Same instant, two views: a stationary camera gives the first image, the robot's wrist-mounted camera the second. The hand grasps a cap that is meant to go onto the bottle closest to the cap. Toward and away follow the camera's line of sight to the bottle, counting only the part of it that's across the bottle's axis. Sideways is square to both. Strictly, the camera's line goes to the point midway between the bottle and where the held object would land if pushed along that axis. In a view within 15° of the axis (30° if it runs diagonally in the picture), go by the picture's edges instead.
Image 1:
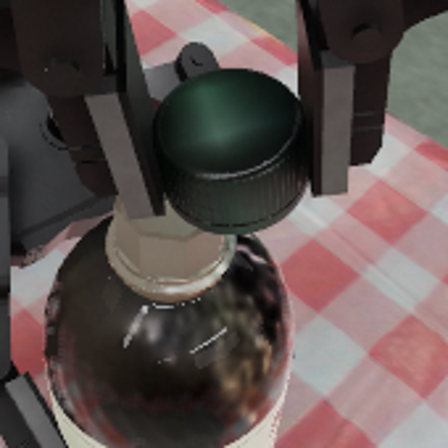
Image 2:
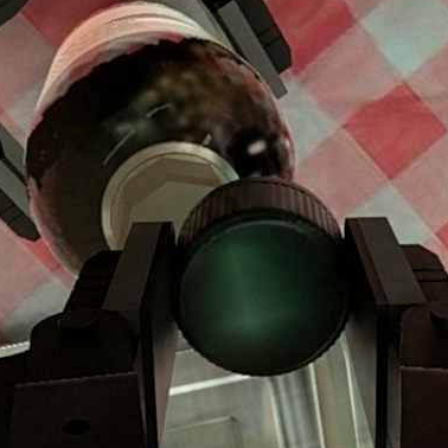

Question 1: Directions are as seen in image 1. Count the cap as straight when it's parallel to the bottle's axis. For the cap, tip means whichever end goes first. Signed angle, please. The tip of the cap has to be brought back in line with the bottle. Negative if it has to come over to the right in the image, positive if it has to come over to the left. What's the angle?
9°
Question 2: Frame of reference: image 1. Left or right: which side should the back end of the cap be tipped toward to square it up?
Right
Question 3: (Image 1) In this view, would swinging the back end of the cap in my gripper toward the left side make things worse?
Yes
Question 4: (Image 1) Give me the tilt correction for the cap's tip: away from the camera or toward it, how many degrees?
Toward the camera, 4°
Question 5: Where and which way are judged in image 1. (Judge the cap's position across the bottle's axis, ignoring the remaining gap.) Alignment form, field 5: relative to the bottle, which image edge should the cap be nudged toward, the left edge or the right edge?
Left edge
